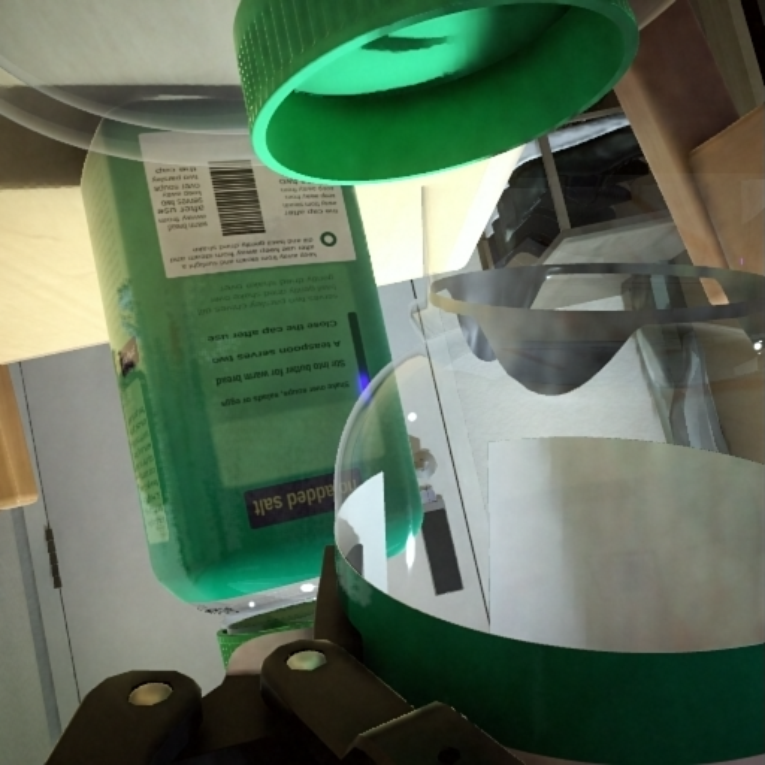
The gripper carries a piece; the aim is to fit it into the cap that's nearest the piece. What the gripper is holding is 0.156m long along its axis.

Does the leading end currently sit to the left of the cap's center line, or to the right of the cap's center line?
Right
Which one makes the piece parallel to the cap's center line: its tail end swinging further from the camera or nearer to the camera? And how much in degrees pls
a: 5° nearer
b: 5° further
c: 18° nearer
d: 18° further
c
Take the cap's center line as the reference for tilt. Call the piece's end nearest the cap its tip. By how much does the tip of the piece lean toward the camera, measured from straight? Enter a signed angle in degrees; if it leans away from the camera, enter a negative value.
18°
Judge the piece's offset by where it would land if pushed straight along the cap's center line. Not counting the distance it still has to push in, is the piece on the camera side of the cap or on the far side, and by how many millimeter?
On the camera side, 4.9 mm.
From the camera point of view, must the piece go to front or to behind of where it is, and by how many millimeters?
To behind, 4.9 mm
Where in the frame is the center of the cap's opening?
x=442, y=104
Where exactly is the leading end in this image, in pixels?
x=600, y=179
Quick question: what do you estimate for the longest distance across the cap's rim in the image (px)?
375
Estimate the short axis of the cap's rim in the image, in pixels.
147
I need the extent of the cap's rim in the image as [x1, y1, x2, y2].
[263, 1, 624, 176]
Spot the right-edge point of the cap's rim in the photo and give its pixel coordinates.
x=626, y=48
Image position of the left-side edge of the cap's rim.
x=274, y=156
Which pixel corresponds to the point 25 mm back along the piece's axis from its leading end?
x=596, y=353
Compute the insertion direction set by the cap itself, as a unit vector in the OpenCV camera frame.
[-0.21, -0.97, 0.11]
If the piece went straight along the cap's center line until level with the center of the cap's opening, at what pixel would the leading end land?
x=568, y=52
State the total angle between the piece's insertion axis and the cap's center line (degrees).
23
